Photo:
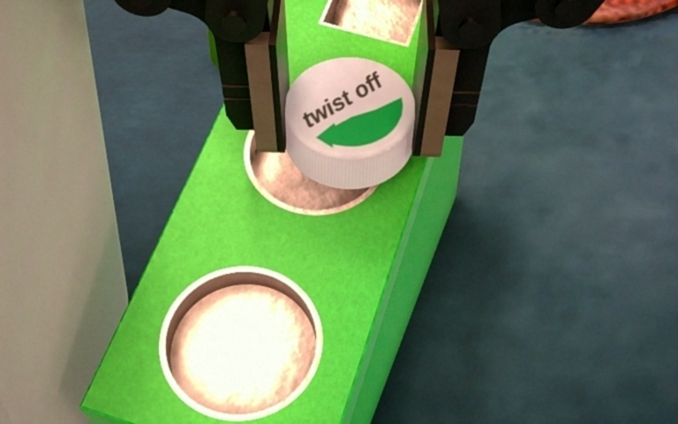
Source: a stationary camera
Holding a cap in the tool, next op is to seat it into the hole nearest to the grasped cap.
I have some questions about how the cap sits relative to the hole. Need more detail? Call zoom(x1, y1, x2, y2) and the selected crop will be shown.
zoom(180, 0, 550, 370)
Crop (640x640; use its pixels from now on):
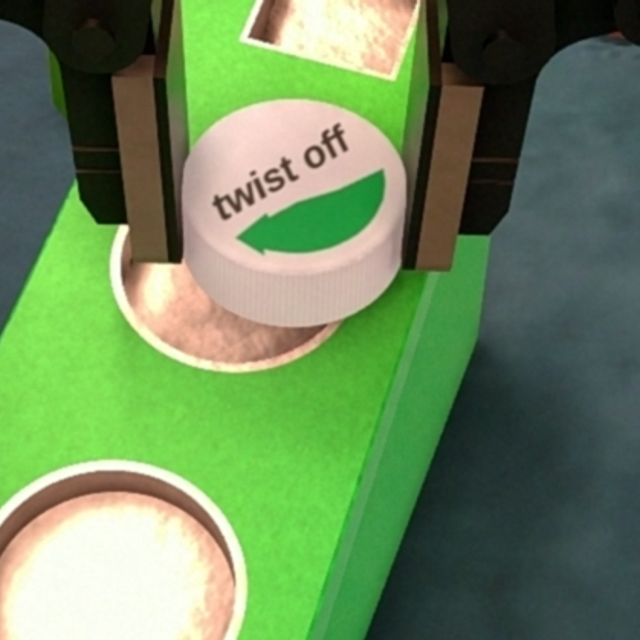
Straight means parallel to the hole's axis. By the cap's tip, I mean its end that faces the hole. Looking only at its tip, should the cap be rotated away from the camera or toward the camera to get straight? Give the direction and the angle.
Away from the camera, 4°
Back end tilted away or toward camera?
away
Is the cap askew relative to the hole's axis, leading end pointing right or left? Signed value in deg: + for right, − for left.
0
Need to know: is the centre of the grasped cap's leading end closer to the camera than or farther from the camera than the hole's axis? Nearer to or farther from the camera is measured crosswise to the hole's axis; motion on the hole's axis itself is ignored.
farther
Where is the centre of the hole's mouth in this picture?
(235, 262)
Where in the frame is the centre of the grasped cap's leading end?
(292, 235)
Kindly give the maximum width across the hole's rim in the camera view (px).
231 px
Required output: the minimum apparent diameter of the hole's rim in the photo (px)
193 px
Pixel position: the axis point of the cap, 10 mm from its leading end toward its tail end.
(294, 191)
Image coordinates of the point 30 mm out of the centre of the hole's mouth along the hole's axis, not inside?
(234, 137)
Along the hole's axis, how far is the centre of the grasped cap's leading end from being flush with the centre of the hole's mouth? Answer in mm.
4.9 mm
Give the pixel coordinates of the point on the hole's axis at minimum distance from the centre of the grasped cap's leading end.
(235, 243)
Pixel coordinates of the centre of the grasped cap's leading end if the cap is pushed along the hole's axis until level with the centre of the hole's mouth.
(291, 253)
